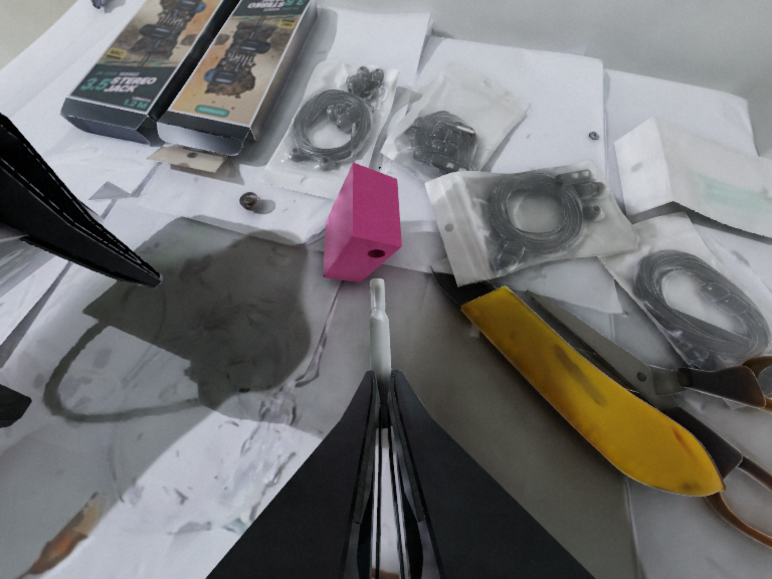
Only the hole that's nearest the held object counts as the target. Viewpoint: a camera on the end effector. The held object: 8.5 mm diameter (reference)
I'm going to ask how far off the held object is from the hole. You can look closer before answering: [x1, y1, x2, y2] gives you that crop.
[290, 180, 480, 370]
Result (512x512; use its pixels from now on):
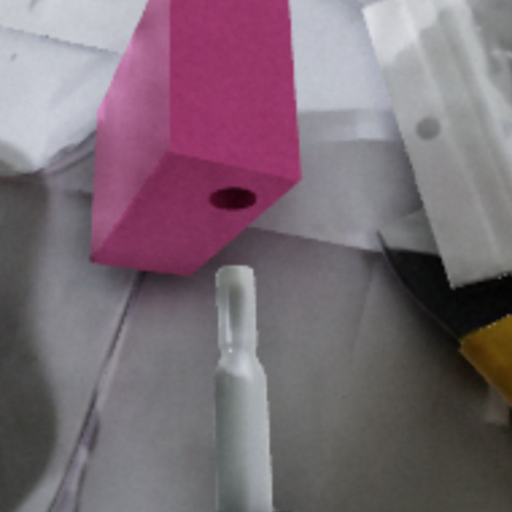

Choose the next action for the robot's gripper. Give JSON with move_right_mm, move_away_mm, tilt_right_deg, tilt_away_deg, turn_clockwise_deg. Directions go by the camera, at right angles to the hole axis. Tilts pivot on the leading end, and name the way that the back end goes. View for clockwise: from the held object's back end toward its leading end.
{"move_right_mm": 0.0, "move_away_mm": 9.4, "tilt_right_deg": -1, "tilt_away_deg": -4, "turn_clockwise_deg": 0}
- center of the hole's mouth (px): (232, 199)
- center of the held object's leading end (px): (235, 269)
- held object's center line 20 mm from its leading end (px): (240, 388)
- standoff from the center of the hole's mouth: 1.78 cm
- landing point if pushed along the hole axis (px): (232, 175)
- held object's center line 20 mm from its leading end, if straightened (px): (238, 387)
